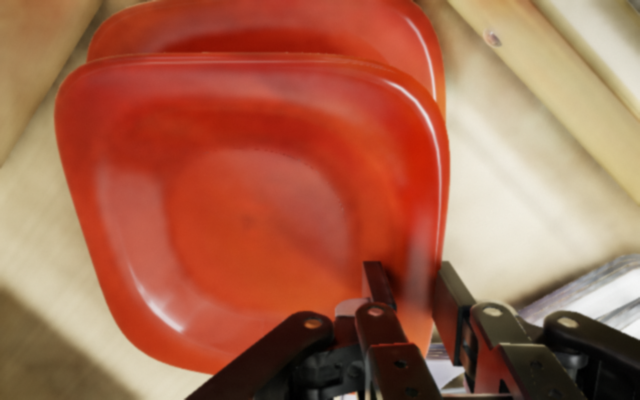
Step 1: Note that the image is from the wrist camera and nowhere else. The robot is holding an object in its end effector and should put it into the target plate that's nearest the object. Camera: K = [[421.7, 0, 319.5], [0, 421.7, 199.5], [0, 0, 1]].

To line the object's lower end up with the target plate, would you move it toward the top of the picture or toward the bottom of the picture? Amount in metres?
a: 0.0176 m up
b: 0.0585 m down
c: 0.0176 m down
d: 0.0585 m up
a
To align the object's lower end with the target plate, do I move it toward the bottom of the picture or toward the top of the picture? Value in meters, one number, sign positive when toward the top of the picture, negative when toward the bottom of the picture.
0.0176
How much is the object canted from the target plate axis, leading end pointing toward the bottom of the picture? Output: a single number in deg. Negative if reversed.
-7
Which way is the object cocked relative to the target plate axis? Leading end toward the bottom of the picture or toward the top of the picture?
up
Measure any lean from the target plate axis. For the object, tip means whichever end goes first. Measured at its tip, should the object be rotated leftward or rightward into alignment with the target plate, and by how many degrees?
Leftward, 3°
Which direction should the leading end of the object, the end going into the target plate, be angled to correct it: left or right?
left
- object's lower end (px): [257, 234]
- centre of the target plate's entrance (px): [260, 185]
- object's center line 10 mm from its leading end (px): [249, 247]
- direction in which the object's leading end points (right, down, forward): [0.20, -0.44, 0.87]
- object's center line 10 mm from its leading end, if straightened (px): [249, 244]
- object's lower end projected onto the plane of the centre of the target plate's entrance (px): [266, 222]
